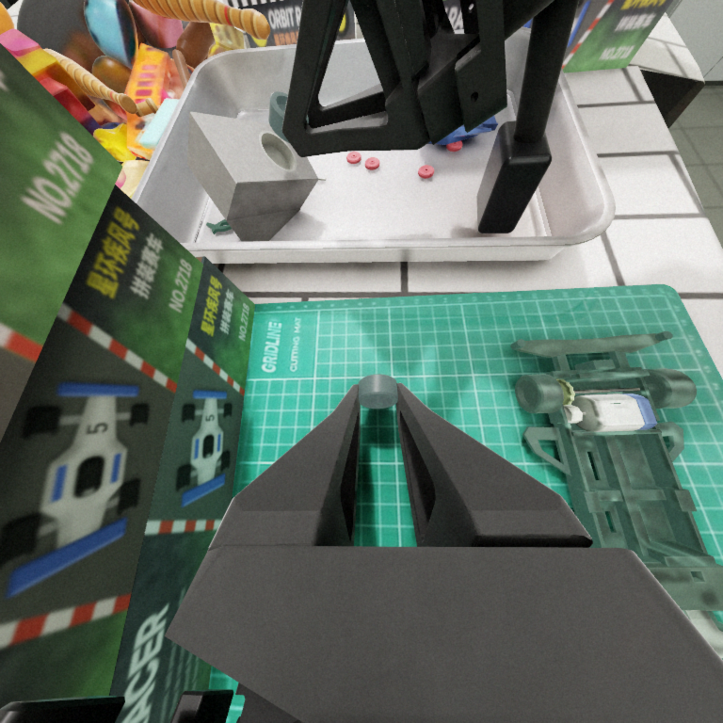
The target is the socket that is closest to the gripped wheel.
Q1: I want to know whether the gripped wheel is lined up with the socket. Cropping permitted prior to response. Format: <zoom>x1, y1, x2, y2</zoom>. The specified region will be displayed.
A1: <zoom>230, 80, 330, 180</zoom>
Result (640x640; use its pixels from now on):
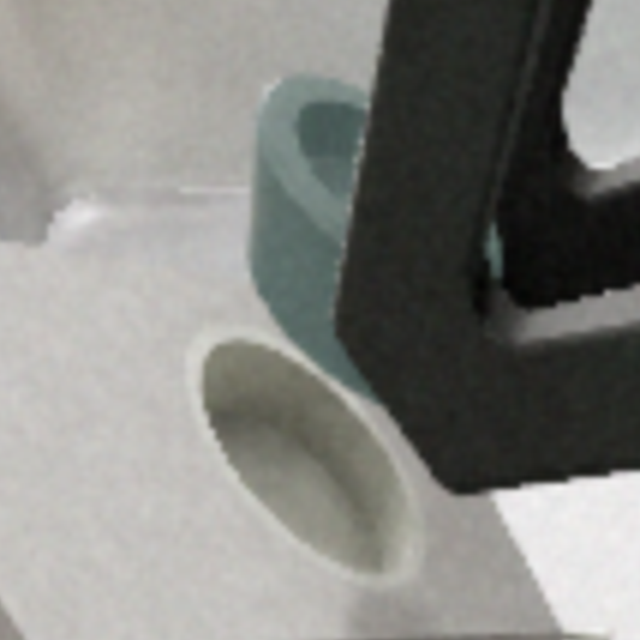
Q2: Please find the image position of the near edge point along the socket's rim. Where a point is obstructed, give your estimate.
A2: (285, 528)
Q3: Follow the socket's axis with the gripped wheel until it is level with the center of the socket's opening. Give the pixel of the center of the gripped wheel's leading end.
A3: (312, 459)
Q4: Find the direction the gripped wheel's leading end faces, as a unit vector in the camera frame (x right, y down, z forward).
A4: [-0.45, 0.24, 0.86]
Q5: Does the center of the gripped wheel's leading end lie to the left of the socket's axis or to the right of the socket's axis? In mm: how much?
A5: 0.0 mm
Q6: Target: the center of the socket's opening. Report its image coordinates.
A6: (312, 459)
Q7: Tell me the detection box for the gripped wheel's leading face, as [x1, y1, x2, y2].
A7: [246, 225, 478, 423]
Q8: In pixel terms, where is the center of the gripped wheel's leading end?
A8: (366, 325)
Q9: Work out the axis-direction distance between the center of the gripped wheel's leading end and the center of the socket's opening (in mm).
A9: 14.2
